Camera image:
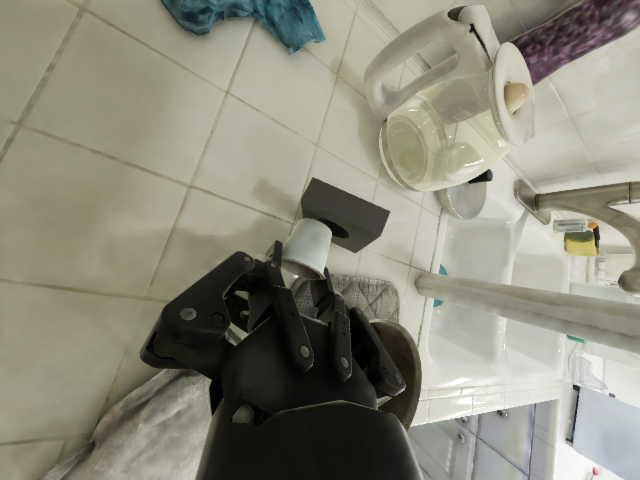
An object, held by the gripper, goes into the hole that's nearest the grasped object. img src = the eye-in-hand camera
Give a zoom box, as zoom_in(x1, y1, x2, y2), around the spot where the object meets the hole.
zoom_in(260, 190, 360, 290)
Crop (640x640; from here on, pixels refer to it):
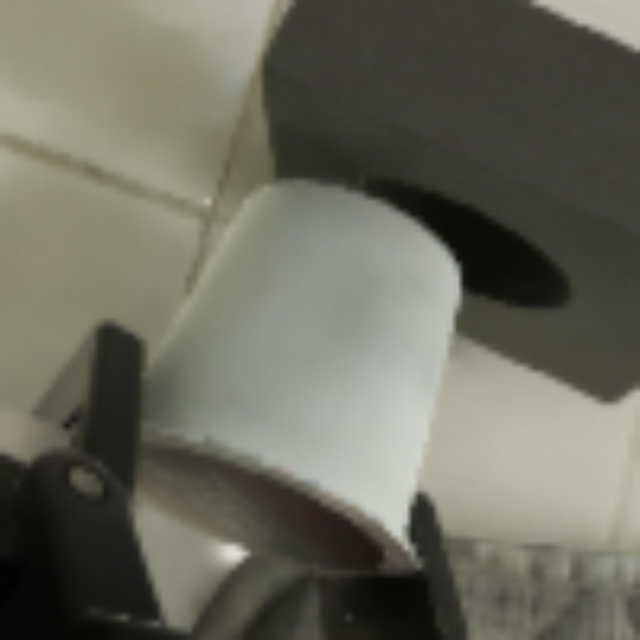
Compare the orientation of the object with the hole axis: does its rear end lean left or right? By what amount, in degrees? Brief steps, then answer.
Leading end at [353, 247]
30 mm back along its center line: [284, 417]
If it were straight, that would be at [267, 420]
The difference has a component of 15.3 px right
At about 6.79 px/mm, that's 15.3 / 6.79 = 2.3 mm
Its rear end leans asin(2.3 / 30) = 4° that way, so its leading end points left
Final answer: 4° right
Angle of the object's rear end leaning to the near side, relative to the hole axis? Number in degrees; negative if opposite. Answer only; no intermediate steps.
+12
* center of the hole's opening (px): [450, 246]
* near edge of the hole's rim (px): [474, 208]
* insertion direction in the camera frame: [0.42, -0.88, 0.22]
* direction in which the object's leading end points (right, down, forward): [0.32, -0.85, 0.42]
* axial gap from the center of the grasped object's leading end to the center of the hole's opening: 7.2 mm
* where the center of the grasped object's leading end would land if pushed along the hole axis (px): [372, 207]
